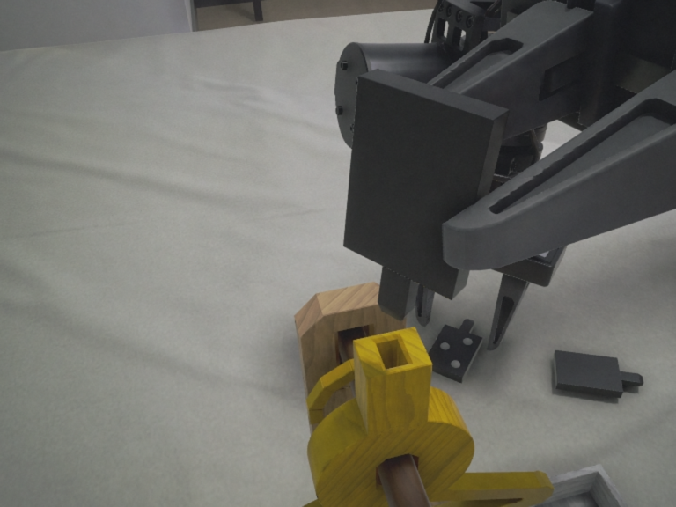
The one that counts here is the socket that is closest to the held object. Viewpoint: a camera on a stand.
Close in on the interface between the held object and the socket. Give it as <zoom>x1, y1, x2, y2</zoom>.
<zoom>270, 170, 530, 430</zoom>
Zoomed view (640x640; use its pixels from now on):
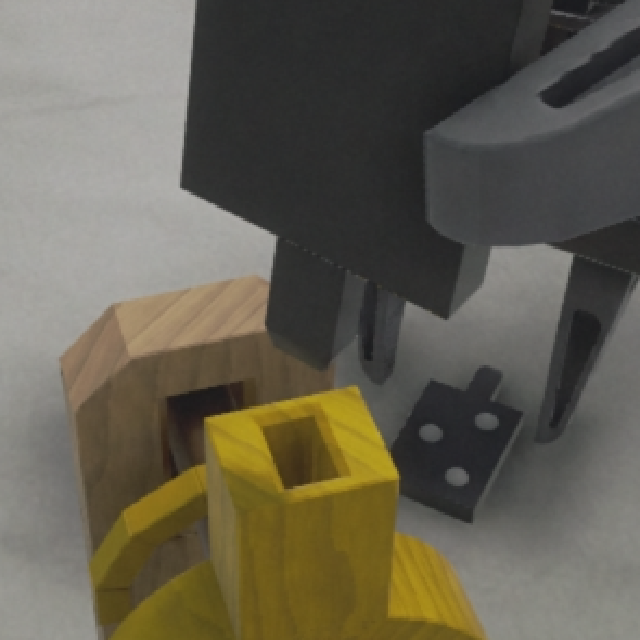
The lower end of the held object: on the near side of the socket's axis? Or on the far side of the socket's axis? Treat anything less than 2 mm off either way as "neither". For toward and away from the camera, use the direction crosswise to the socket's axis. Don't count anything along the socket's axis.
neither
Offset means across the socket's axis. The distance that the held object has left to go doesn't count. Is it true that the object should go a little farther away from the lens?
Yes
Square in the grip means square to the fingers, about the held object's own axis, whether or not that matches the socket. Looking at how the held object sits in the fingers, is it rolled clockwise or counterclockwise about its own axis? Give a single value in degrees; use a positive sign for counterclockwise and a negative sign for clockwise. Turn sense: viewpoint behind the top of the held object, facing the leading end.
21
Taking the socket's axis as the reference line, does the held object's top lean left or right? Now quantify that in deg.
6° right
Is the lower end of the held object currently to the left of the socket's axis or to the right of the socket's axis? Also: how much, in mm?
0.5 mm right
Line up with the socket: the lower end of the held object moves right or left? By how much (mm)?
0.5 mm left
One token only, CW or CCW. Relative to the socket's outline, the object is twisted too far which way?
CCW
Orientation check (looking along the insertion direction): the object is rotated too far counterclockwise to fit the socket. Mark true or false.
True
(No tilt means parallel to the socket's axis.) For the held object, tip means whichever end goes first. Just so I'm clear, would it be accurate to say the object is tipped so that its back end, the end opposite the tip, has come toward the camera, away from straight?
No
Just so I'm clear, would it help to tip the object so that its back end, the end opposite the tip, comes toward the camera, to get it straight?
Yes
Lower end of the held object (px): (306, 353)
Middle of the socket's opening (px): (299, 445)
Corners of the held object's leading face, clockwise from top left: (266, 348), (288, 328), (345, 359), (324, 379)
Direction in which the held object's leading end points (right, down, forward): [-0.07, 0.81, 0.58]
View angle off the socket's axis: 41°
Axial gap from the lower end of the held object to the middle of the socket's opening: 15.8 mm
